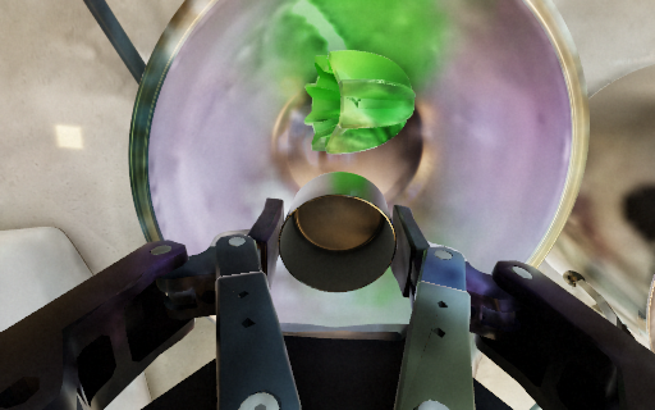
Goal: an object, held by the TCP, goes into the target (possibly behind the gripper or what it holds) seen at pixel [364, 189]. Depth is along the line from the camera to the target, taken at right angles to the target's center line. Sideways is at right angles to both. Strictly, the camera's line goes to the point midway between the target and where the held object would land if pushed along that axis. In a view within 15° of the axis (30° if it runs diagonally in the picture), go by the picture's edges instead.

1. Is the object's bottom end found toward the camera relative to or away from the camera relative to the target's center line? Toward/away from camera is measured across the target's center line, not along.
away
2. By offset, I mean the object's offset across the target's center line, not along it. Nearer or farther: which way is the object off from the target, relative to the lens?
Farther
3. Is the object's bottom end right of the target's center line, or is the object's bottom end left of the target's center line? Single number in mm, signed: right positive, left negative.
-14.7
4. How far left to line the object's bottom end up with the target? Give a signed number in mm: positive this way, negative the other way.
-14.7
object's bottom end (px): (338, 214)
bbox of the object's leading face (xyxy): [291, 170, 386, 253]
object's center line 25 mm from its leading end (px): (339, 245)
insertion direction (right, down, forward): [-0.07, -0.34, 0.94]
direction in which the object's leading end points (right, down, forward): [0.02, -0.43, 0.90]
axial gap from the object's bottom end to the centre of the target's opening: 5.4 mm
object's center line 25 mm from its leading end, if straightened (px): (346, 239)
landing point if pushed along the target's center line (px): (337, 210)
